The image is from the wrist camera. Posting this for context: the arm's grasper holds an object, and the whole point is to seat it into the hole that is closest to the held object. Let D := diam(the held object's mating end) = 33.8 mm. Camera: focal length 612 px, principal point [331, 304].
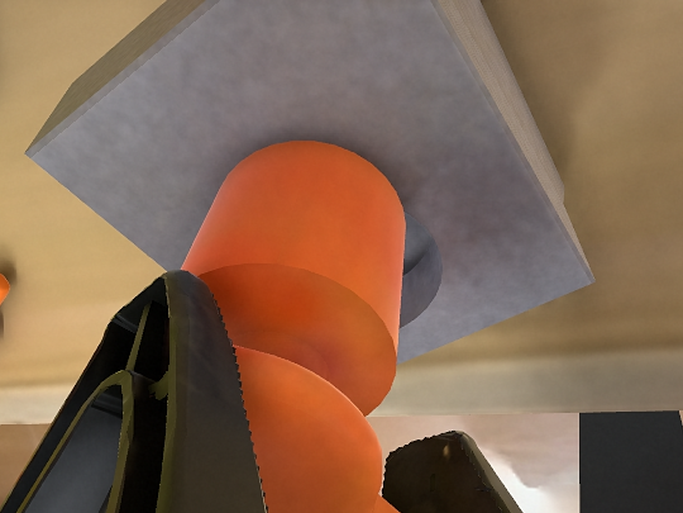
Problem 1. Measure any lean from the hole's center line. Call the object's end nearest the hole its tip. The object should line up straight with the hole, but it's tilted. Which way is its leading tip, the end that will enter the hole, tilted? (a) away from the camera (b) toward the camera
a
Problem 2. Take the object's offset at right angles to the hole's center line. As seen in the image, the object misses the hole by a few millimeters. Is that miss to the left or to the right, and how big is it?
To the left, 6.5 mm
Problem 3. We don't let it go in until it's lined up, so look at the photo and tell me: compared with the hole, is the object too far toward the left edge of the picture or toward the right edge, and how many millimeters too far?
Toward the left edge, 6.5 mm
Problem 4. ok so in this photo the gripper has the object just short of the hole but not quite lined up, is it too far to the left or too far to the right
too far to the left
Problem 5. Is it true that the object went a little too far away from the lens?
No
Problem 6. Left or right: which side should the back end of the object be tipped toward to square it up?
Right
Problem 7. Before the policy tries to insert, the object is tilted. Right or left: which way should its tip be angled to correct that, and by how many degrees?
Left, 4 degrees
